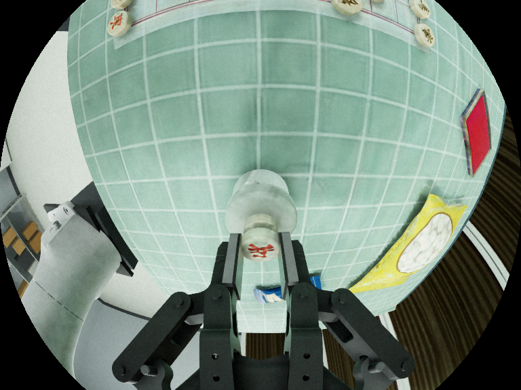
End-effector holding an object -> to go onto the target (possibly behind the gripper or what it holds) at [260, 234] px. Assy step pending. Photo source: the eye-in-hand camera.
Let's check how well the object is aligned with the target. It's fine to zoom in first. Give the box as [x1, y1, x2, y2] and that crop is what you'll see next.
[180, 180, 280, 280]
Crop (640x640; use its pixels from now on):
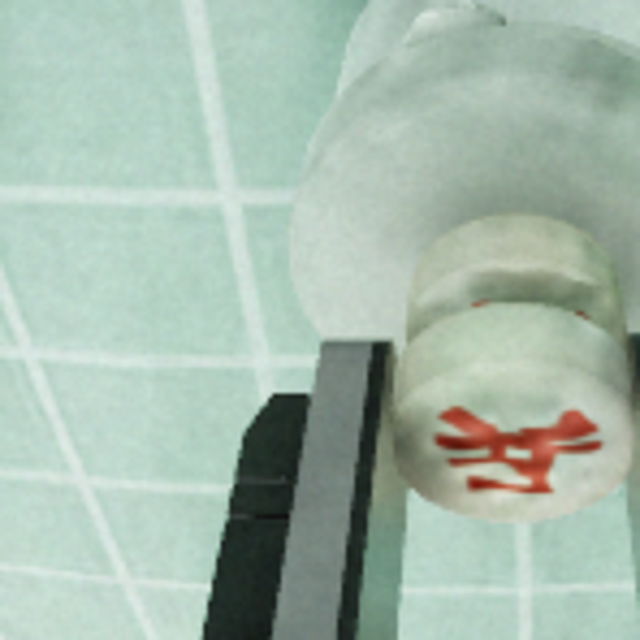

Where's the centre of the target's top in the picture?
(516, 349)

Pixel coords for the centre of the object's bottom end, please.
(512, 381)

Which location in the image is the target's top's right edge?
(627, 347)

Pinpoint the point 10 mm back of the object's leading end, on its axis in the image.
(514, 457)

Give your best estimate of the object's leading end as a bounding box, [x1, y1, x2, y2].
[392, 295, 633, 454]

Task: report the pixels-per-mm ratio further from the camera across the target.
6.2

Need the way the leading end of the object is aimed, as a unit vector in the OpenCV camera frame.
[-0.01, -0.56, 0.83]

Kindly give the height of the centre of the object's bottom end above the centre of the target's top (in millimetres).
9 mm

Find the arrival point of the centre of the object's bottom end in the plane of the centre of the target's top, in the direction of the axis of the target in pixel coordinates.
(512, 321)

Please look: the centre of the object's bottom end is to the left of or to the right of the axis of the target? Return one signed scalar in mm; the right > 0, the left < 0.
0

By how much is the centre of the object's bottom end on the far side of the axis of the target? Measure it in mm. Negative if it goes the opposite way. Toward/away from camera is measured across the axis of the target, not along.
-4

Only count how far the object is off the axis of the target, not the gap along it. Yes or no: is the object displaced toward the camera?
Yes

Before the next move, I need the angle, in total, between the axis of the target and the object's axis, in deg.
1°
